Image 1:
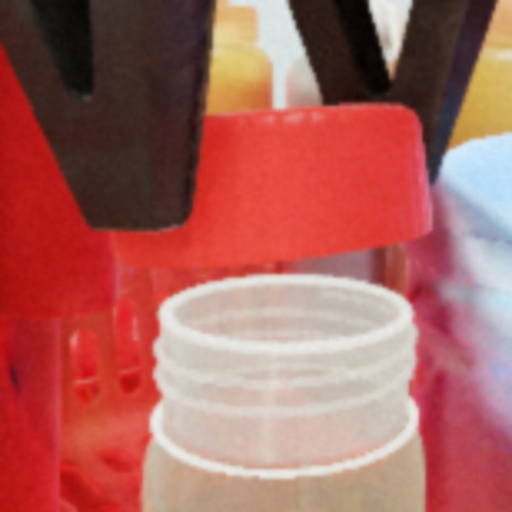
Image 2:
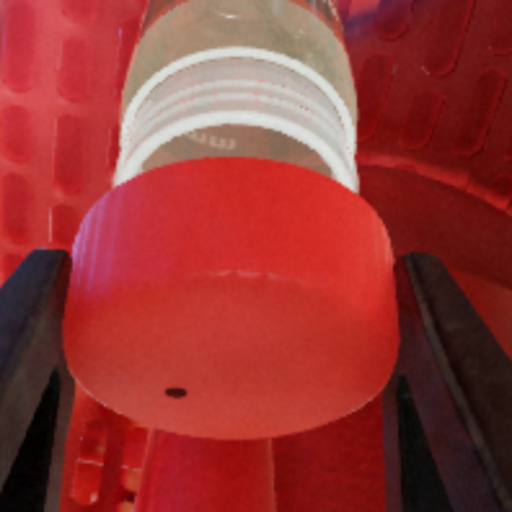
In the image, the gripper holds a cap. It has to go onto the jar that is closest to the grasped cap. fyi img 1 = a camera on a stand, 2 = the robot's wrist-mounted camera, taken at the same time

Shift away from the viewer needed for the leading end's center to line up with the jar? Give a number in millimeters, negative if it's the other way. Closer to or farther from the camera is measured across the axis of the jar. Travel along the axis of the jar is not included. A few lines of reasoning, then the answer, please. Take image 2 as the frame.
Image 2: leading end at (232, 267), jar at (235, 215)
Image 1: leading end at (278, 242), jar at (288, 303)
Let g be the gap along the axis, d the offset away from image 2's camera, and s the offset to the right in image 2
s ≈ 0.0 mm
In image 2 it looks 7.1 mm out along the axis: 0.64 g + 0.77 d = 7.1
In image 1 it looks 8.5 mm out along the axis: 0.96 g + 0.21 d - 0.19 s = 8.5
Solving: g = 8.4 mm, d = 2.3 mm
Answer: -2.3
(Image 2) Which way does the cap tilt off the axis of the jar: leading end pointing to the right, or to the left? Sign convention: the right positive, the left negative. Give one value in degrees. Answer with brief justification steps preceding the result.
Leading end at (232, 267)
10 mm back along its center line: (231, 327)
If it were straight, that would be at (230, 320)
The difference has a component of 1.0 px to the right
At about 7.97 px/mm, that's 1.0 / 7.97 = 0.1 mm
Its tail end leans asin(0.1 / 10) = 1° that way, so its leading end points to the left
Answer: -1
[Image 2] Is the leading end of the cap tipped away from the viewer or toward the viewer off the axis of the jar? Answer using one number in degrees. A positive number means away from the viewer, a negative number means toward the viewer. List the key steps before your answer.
Leading end at (232, 267)
10 mm back along its center line: (231, 327)
If it were straight, that would be at (230, 320)
The difference has a component of 7.8 px away from the viewer
At about 5.19 px/mm, that's 7.8 / 5.19 = 1.5 mm
Its tail end leans asin(1.5 / 10) = 9° that way, so its leading end points toward the viewer
Answer: -9
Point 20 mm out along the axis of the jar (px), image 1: (290, 160)
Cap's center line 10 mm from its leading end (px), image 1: (270, 170)
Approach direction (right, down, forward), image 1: [-0.04, 0.98, 0.19]
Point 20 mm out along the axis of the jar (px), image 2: (231, 317)
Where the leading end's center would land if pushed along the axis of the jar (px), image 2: (234, 227)
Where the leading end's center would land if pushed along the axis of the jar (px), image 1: (277, 300)
